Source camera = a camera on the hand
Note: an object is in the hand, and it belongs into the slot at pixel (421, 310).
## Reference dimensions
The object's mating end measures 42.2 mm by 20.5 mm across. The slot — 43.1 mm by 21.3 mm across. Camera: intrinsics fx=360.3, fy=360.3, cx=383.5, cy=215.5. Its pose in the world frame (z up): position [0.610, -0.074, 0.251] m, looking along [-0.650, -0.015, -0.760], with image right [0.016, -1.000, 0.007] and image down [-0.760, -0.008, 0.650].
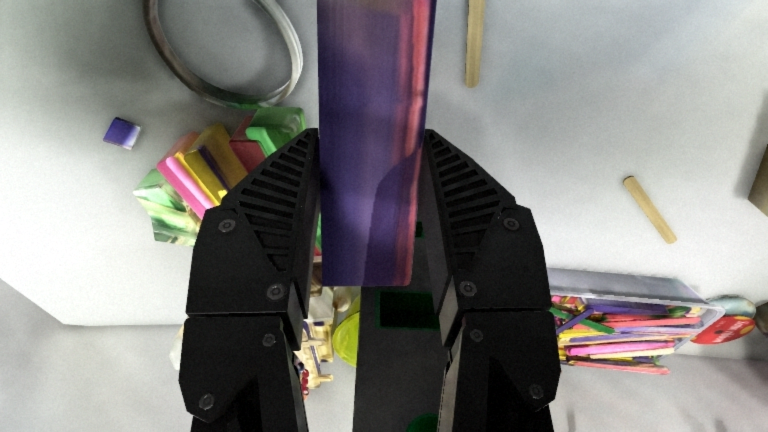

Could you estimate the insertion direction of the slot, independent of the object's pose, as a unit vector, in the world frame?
[-1.00, 0.06, 0.00]
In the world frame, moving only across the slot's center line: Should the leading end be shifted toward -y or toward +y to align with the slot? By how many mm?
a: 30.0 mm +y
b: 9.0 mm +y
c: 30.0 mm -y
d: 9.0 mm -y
c
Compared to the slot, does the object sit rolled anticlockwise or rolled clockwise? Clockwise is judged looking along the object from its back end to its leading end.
anticlockwise
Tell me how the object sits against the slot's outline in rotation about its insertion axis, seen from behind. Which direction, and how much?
Counterclockwise, 5.1 degrees
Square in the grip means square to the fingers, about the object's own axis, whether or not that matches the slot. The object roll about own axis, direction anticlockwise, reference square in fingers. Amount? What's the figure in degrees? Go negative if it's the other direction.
3.0
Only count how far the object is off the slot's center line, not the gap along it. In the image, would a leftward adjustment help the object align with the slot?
No
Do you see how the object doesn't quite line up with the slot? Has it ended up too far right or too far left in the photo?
It's ended up too far left.
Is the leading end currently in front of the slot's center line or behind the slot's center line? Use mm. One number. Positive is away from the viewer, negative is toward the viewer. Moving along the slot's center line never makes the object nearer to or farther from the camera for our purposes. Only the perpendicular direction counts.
1.7
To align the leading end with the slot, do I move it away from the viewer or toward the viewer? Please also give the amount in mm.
toward, 1.7 mm
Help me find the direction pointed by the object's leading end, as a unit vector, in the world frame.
[-0.99, 0.04, 0.12]
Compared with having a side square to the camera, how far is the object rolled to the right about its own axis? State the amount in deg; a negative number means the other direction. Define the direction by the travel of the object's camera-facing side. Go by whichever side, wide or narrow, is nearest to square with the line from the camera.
4.7
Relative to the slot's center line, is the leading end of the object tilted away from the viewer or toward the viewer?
toward
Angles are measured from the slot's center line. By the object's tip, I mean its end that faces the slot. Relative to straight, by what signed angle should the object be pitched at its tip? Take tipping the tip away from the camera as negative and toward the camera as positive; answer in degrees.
-6.9°
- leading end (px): (365, 274)
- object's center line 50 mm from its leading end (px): (369, 186)
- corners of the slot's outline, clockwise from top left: (380, 291), (458, 295), (465, 330), (379, 326)
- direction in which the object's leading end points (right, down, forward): [-0.06, 0.83, 0.55]
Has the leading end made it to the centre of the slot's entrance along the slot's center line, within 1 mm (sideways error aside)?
no
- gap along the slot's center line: 18.5 mm
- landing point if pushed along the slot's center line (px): (363, 297)
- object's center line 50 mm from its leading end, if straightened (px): (371, 194)
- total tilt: 7.2 degrees
